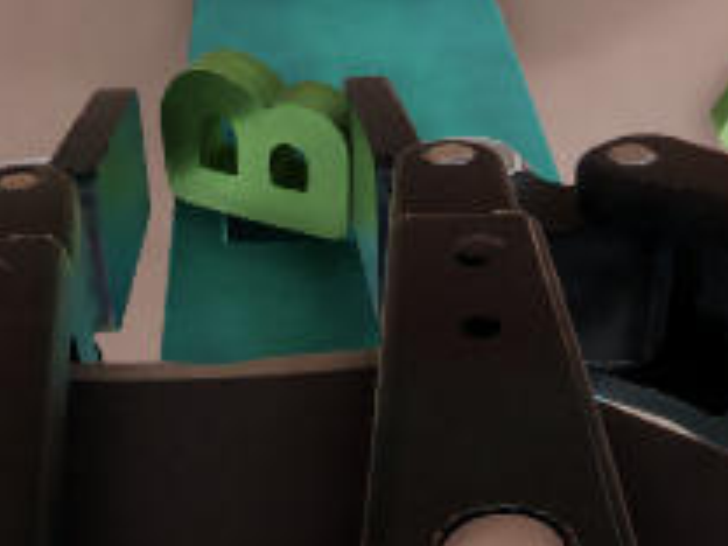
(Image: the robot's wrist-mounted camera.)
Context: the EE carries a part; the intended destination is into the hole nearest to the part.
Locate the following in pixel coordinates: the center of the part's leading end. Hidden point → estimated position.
(264, 207)
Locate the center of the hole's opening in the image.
(323, 220)
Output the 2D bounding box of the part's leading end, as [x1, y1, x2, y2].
[170, 173, 362, 243]
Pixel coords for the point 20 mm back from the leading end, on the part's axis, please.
(262, 97)
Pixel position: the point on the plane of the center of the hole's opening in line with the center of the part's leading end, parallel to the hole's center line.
(264, 221)
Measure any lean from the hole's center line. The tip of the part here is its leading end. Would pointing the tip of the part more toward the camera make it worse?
Yes
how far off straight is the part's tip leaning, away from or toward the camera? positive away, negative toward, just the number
-15°
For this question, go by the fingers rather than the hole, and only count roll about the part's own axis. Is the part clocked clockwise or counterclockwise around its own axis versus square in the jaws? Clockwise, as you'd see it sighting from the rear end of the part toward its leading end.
clockwise
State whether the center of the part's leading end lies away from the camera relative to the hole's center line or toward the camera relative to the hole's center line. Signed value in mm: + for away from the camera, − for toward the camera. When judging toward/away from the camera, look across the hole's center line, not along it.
-0.8
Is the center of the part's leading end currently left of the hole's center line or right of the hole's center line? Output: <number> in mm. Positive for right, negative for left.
-9.3
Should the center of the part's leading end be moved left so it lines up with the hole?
no
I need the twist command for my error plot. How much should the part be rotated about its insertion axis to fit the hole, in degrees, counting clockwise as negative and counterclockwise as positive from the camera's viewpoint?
25°
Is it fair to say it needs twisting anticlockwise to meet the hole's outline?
Yes
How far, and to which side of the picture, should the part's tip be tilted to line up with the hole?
2° to the left
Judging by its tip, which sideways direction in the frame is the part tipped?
Right
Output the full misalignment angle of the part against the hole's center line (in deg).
15°
